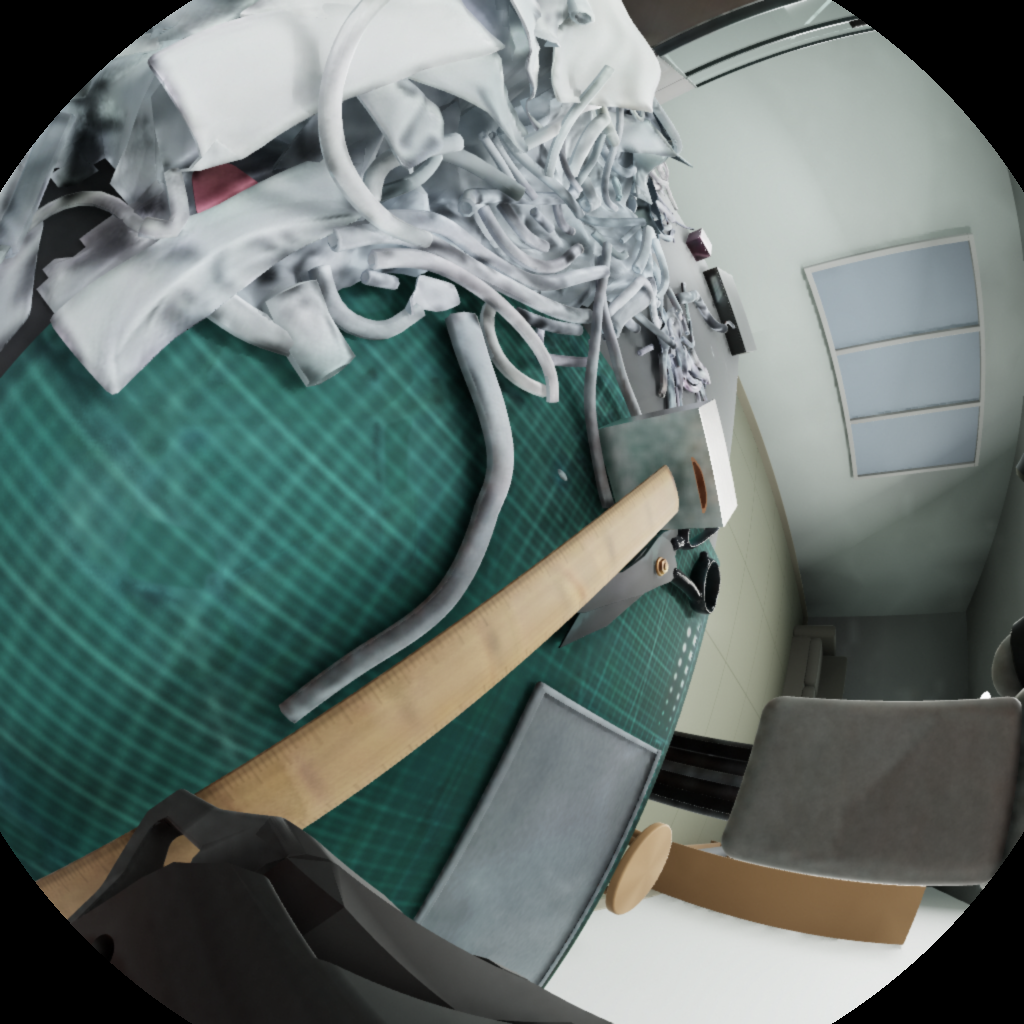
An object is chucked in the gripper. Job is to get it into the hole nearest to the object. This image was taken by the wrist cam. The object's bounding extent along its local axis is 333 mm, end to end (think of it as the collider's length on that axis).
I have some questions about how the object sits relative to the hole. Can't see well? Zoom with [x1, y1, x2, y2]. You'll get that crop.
[530, 390, 730, 590]
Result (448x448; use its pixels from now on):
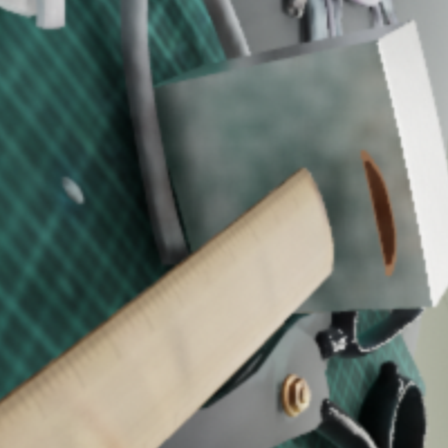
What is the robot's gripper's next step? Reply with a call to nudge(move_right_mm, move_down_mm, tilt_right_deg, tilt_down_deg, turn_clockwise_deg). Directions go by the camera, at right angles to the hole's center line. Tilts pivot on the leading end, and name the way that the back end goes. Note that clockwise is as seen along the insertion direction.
nudge(10.1, 1.4, 2, -3, 0)
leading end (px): (321, 220)
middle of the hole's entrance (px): (383, 213)
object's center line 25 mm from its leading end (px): (275, 263)
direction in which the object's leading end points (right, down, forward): [0.68, -0.41, 0.60]
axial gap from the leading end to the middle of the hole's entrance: 18.5 mm
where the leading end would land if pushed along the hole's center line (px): (347, 196)
